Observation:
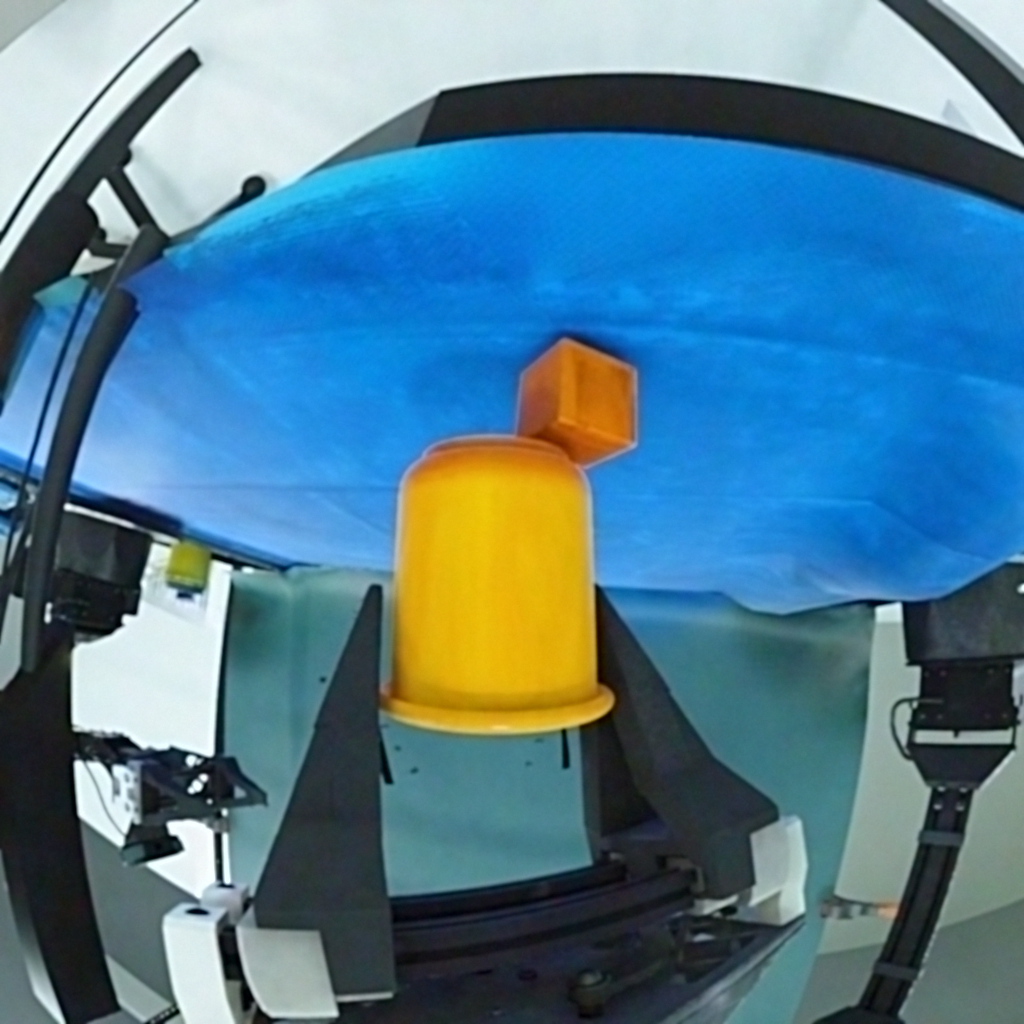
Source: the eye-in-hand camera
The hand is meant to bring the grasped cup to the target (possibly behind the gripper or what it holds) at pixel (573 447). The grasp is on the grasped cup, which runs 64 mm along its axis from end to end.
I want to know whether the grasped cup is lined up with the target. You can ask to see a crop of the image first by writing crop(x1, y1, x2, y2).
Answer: crop(230, 350, 670, 790)
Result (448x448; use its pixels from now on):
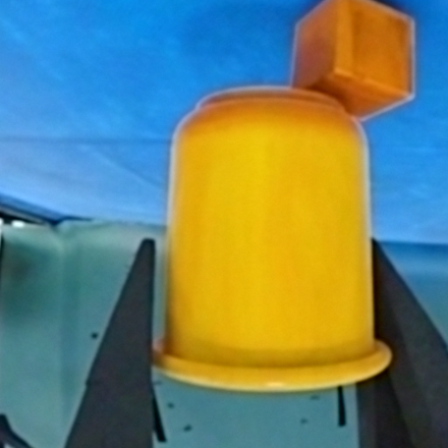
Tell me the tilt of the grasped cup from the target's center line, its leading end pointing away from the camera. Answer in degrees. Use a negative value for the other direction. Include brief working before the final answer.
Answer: If it were straight, the grasped cup would be seen about 70° from end-on
It's seen about 74° from end-on
Its tail end leans 74 - 70 = 4° further from the camera, so its leading end points nearer to the camera
=> -4
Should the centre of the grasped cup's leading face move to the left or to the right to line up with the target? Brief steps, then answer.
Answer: Leading end at (270, 110), target at (349, 98)
Gap along the axis ≈ 7.2 mm
Pushed straight on, it lands at (273, 85)
Its miss has a component of 77.6 px to the left
Scale that way ≈ 3.74 px/mm
Offset = 77.6 / 3.74 = 20.7 mm
=> right
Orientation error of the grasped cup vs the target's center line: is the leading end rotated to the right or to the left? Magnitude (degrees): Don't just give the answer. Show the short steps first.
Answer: Leading end at (270, 110)
50 mm back along its center line: (268, 306)
If it were straight, that would be at (249, 306)
The difference has a component of 17.5 px to the right
At about 4.09 px/mm, that's 17.5 / 4.09 = 4.3 mm
Its tail end leans asin(4.3 / 50) = 5° that way, so its leading end points to the left
=> left, 5°
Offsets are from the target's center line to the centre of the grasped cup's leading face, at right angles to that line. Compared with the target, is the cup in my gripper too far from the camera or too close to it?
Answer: It's too close to the camera.
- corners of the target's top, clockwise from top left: (287, 100), (334, 70), (415, 98), (362, 121)
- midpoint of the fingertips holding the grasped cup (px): (261, 264)
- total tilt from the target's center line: 7°
